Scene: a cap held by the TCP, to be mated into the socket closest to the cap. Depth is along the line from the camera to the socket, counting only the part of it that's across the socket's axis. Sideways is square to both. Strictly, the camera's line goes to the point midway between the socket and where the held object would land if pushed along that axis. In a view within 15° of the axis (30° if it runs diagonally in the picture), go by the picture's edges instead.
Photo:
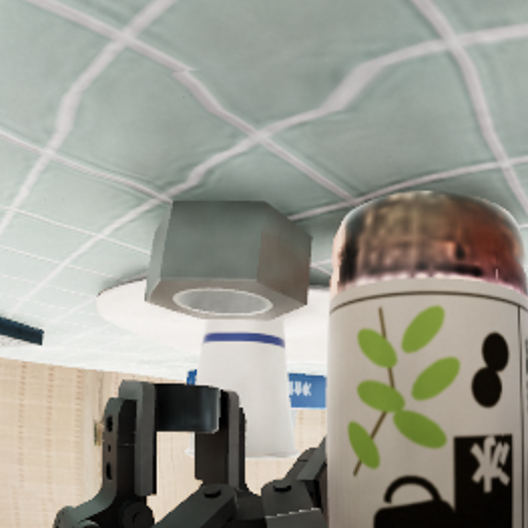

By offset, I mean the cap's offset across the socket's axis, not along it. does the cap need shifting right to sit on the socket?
yes
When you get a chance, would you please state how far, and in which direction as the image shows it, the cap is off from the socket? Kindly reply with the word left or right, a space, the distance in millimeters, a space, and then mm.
left 13.4 mm
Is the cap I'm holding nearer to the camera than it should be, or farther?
It's farther than it should be.
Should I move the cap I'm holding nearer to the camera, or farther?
I should move it nearer.
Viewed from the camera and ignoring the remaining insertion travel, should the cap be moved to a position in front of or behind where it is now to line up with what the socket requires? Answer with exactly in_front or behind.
in_front
